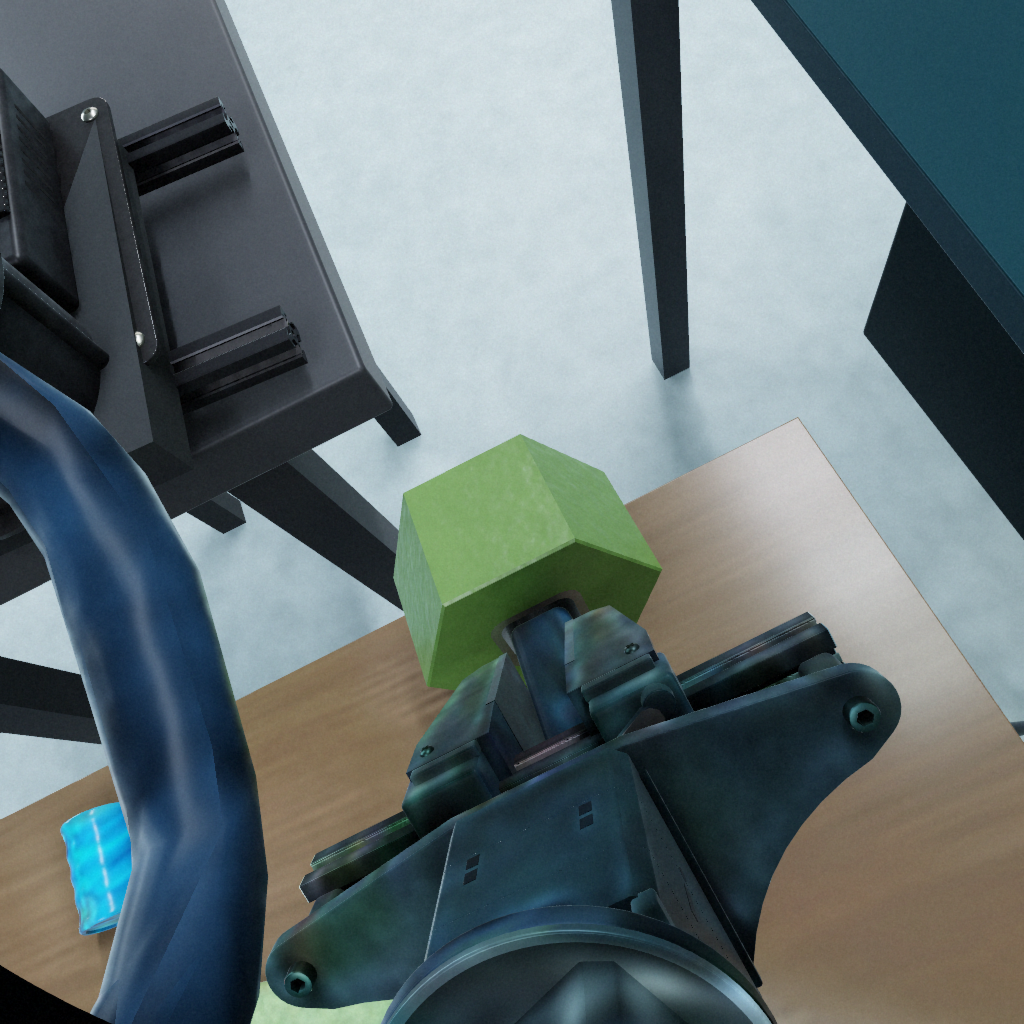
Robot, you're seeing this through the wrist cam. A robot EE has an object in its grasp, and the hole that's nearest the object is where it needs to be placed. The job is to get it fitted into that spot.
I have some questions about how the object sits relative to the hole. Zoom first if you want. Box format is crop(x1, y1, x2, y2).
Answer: crop(350, 460, 630, 740)
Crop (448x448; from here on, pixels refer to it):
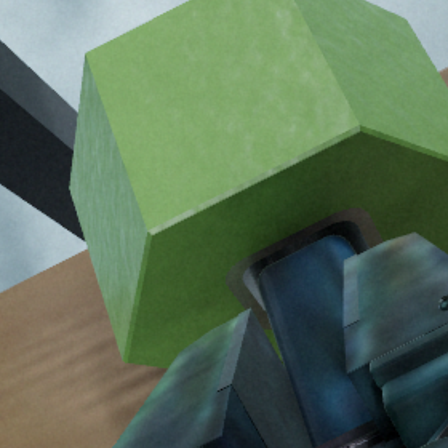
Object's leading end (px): (311, 269)
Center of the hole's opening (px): (311, 271)
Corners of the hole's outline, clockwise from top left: (235, 271), (351, 214), (382, 271), (274, 324)
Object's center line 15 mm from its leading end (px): (341, 347)
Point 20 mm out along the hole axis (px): (359, 377)
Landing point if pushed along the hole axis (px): (304, 253)
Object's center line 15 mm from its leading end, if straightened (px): (347, 351)
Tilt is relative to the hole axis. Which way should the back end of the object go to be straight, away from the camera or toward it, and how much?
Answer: Away from the camera, 6 degrees.
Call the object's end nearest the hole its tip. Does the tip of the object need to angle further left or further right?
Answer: Further left
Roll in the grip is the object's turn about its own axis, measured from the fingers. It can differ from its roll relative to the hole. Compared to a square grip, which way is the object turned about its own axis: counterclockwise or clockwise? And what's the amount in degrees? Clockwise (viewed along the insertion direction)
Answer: 1 deg clockwise
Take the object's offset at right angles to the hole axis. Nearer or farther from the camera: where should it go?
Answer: farther
